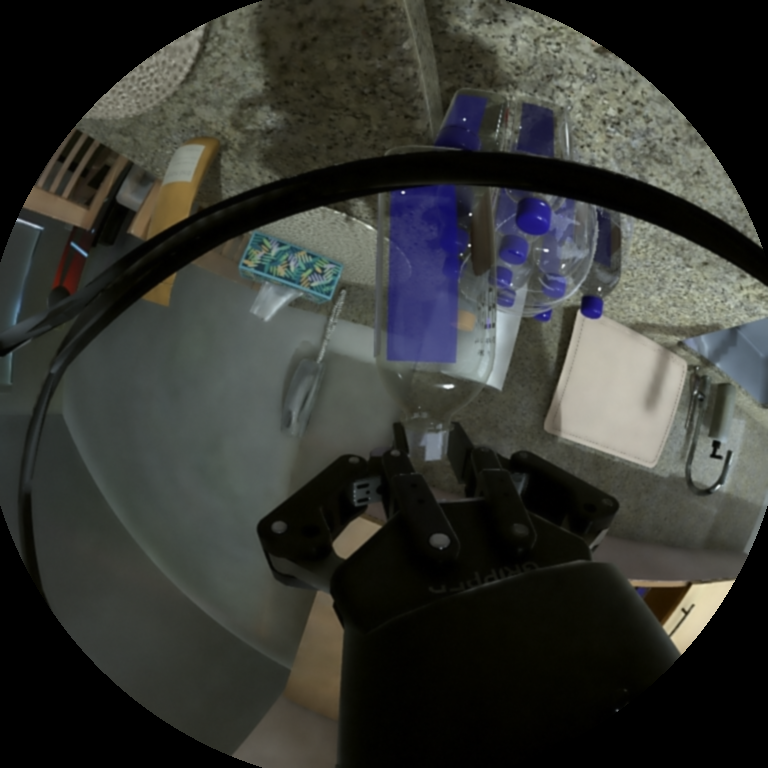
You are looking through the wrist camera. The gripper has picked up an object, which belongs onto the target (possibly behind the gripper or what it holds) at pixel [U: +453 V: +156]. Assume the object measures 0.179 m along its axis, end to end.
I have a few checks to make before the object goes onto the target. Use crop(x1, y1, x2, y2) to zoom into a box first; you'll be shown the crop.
crop(320, 130, 520, 330)
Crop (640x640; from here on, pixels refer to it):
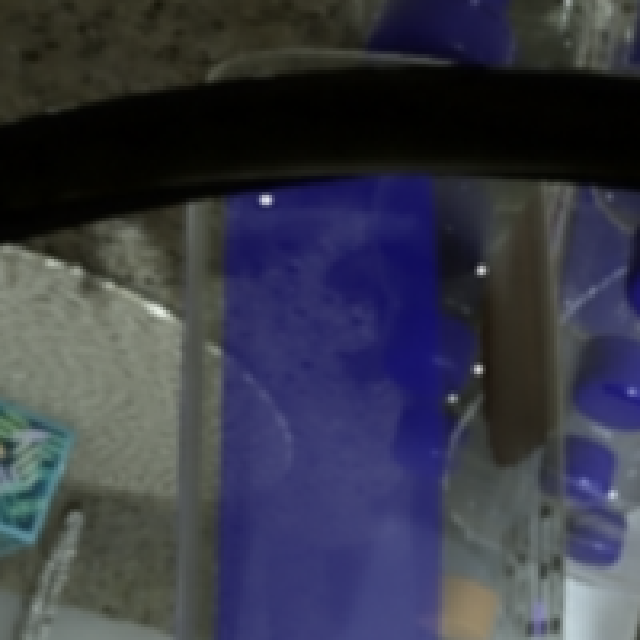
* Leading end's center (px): x=356, y=126
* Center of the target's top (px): x=427, y=84
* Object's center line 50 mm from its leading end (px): x=362, y=342
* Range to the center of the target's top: 20.8 cm
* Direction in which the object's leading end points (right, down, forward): [0.03, -0.99, -0.15]
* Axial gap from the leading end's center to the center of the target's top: 20 mm
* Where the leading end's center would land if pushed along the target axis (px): x=378, y=69
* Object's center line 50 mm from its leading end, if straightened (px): x=286, y=315
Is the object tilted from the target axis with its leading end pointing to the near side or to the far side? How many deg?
Near side, 6°
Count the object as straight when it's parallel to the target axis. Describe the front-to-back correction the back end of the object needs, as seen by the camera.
Leaning toward the camera
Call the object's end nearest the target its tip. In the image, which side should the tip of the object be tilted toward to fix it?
Right
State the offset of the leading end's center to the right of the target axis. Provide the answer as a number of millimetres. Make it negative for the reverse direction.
-11
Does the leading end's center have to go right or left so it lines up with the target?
Right
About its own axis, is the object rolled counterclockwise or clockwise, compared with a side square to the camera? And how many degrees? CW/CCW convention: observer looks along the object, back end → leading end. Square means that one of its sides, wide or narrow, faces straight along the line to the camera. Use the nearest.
Clockwise, 7°
